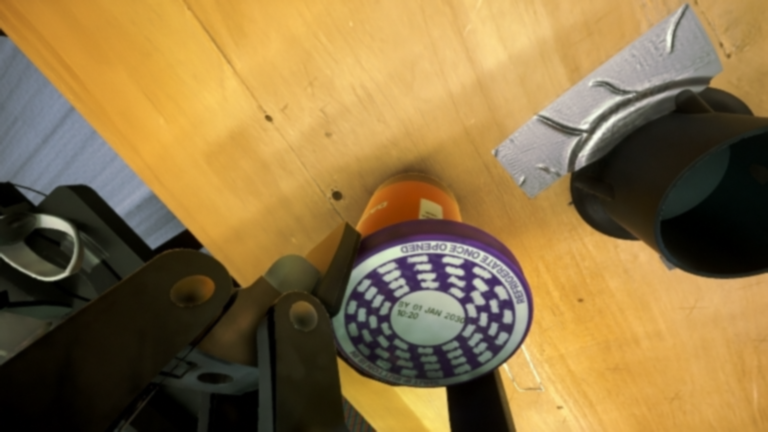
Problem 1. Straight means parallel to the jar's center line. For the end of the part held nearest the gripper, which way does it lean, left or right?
right
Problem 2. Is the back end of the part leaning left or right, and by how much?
Right, 6.6°
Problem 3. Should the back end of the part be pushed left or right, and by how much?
Left, 6.6°
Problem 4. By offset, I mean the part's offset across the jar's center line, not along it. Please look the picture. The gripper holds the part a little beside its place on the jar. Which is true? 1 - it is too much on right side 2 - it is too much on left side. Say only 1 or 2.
1
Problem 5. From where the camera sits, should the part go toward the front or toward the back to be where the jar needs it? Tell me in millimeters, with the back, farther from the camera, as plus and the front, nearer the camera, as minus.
+29.9 mm
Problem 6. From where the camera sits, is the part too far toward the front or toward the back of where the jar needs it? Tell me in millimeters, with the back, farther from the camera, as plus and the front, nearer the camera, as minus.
-29.9 mm
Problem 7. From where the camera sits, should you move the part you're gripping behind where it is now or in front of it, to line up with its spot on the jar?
Behind
